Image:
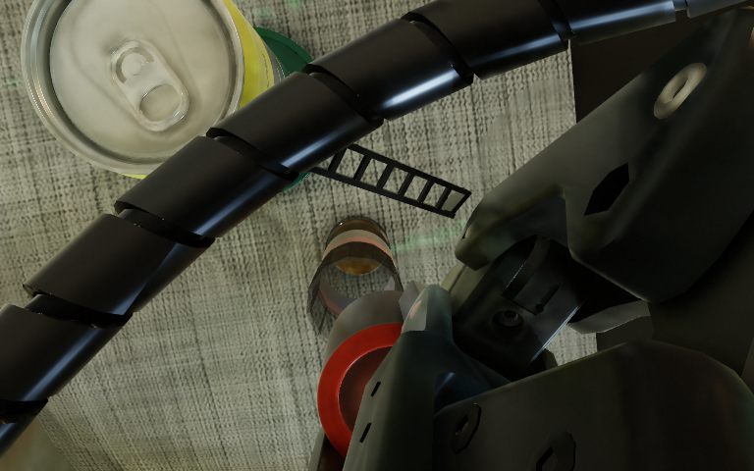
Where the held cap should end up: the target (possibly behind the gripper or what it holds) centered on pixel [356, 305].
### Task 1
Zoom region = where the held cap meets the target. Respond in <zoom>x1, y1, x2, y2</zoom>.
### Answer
<zoom>270, 210, 510, 450</zoom>
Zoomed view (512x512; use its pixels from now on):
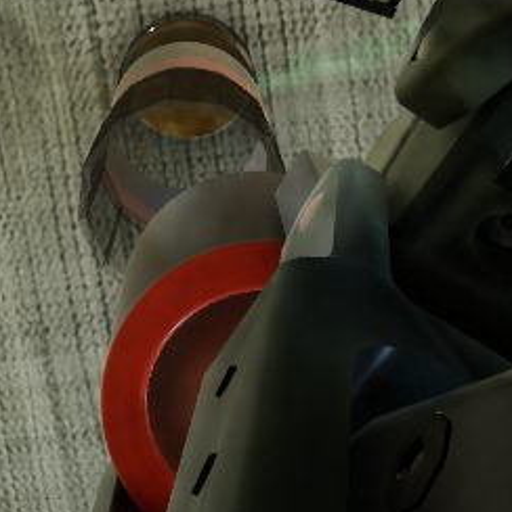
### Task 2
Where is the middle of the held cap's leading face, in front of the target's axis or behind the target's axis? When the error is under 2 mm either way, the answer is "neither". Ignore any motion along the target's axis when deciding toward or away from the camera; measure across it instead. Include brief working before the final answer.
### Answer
Leading end at (256, 301), target at (184, 203)
Gap along the axis ≈ 12.6 mm
Pushed straight on, it lands at (252, 273)
Its miss has a component of 73.3 px away from the viewer
Scale that way ≈ 6.24 px/mm
Offset = 73.3 / 6.24 = 11.7 mm
Answer: behind
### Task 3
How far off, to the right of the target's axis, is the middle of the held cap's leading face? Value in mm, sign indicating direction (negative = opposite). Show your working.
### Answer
Leading end at (256, 301), target at (184, 203)
Gap along the axis ≈ 12.6 mm
Pushed straight on, it lands at (252, 273)
Its miss has a component of 65.0 px to the right
Scale that way ≈ 6.47 px/mm
Offset = 65.0 / 6.47 = 10.0 mm
Answer: 10.0
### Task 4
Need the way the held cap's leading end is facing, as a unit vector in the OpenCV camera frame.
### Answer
[0.00, -0.07, 1.00]
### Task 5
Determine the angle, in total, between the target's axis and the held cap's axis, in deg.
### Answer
4°
